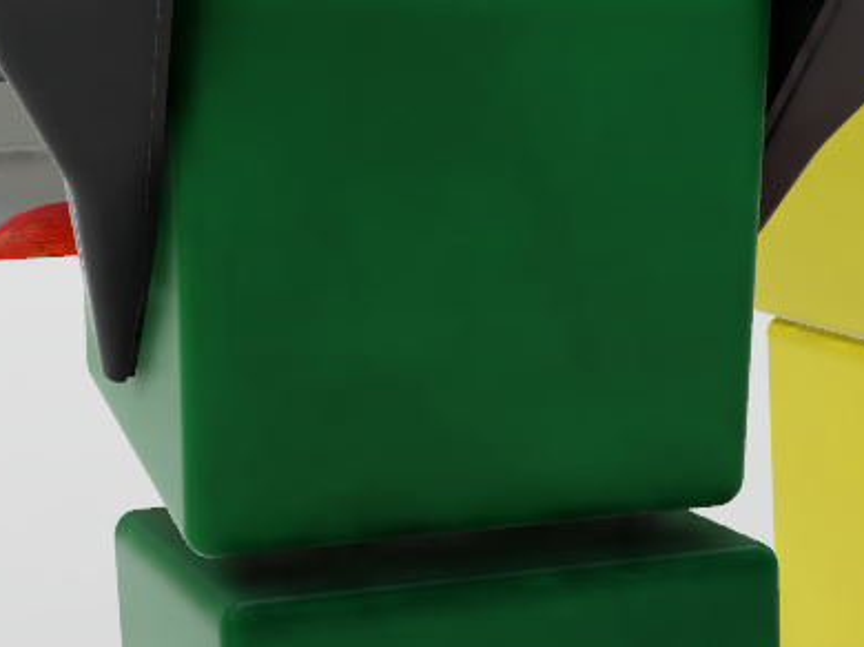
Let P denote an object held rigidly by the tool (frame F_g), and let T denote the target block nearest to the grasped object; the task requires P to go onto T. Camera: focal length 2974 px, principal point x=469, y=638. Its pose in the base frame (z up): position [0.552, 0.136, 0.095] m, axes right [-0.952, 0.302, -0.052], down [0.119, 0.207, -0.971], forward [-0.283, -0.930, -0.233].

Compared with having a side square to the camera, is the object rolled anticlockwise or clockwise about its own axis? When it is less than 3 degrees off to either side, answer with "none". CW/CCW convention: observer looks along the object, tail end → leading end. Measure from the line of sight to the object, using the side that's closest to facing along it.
Anticlockwise
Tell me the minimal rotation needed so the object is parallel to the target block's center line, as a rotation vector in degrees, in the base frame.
[11, 0, 0]
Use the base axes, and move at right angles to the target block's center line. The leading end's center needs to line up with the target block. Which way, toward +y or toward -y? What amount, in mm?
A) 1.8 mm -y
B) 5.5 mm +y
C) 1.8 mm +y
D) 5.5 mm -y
B
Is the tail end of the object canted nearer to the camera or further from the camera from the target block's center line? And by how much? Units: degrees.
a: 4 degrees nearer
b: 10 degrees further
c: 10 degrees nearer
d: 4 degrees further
c
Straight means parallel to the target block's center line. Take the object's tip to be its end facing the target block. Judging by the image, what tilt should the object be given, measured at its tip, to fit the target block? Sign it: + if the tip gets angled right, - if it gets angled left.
3°
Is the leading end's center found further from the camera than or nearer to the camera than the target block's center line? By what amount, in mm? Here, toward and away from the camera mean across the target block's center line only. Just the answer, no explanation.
Further, 5.1 mm
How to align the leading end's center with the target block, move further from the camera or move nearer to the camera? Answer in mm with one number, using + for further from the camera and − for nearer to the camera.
-5.1
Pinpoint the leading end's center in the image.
x=399, y=443
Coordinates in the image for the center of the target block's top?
x=426, y=522
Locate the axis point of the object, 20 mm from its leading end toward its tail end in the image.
x=400, y=233
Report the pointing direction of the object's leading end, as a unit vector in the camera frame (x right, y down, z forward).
[-0.01, 0.92, 0.40]
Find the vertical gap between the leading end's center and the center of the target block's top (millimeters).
6.5 mm
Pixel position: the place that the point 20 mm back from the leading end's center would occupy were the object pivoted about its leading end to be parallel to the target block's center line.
x=387, y=226
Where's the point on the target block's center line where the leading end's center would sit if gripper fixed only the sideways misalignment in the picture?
x=422, y=451
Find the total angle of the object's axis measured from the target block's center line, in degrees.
11 degrees
